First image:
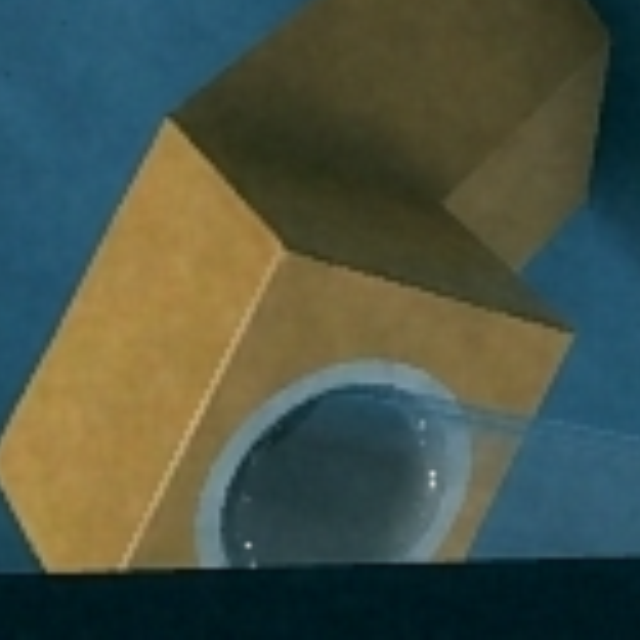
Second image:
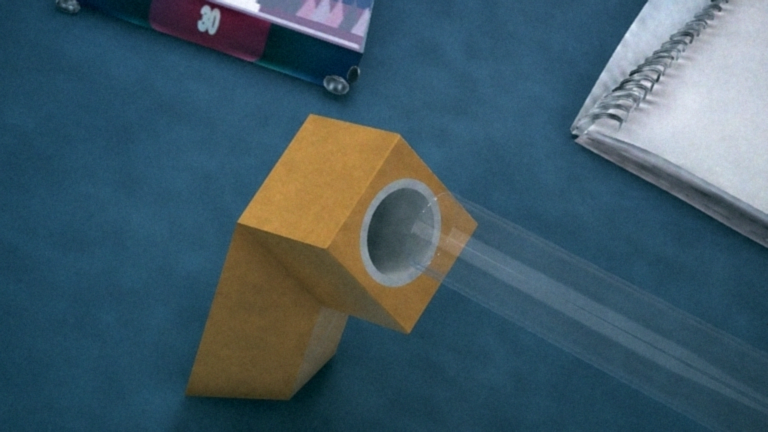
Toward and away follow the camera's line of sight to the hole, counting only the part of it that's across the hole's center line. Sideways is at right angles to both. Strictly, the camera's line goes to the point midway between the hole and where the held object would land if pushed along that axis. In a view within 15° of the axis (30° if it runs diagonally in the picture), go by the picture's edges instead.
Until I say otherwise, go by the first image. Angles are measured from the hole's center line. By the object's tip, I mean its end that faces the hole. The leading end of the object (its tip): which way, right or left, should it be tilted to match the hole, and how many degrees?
Right, 19°

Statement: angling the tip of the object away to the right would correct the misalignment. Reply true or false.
true

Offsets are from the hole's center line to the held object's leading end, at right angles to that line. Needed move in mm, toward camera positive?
-4.3 mm

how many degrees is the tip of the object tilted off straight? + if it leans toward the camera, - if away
-7°

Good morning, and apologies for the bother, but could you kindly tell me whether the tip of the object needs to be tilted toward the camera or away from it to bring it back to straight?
Toward
